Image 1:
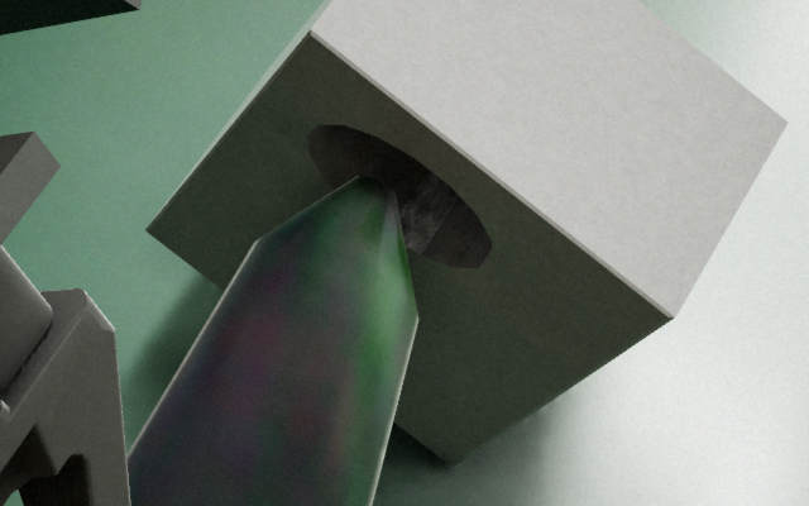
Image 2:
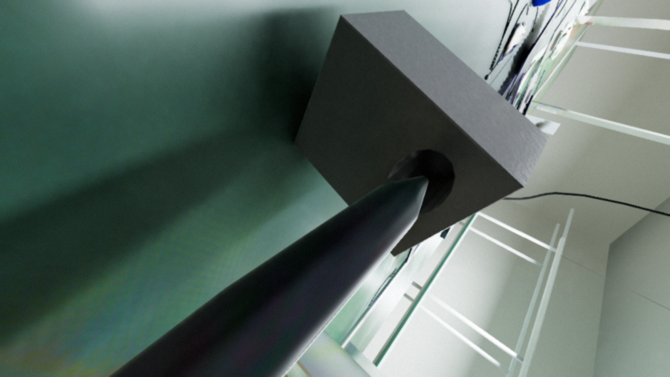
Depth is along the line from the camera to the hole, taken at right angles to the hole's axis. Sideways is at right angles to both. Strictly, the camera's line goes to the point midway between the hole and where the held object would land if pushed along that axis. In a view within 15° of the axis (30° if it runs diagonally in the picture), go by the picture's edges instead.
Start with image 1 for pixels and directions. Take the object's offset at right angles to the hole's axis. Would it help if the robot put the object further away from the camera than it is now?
Yes
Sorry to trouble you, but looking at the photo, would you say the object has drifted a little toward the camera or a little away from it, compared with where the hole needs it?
toward
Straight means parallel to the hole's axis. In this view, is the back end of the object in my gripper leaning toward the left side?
No
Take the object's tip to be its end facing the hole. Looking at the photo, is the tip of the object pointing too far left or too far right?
It's pointing too far left.
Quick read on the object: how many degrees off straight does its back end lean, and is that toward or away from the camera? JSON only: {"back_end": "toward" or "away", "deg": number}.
{"back_end": "away", "deg": 2.0}
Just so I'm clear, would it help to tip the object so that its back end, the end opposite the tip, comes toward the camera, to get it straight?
Yes
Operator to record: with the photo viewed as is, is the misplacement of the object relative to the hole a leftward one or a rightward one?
Leftward
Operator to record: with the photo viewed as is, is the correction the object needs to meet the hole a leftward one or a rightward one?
Rightward
